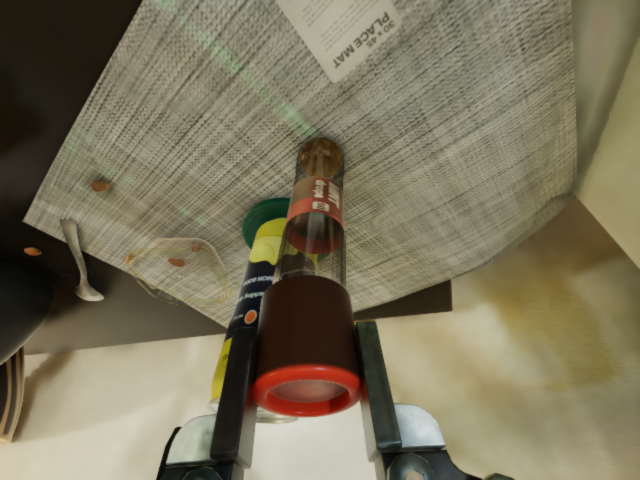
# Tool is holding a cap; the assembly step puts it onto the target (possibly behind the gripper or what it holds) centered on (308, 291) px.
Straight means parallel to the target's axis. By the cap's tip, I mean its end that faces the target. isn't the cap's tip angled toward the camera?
no

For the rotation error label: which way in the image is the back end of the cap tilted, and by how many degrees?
Right, 5°

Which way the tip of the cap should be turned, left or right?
It should be turned to the right.
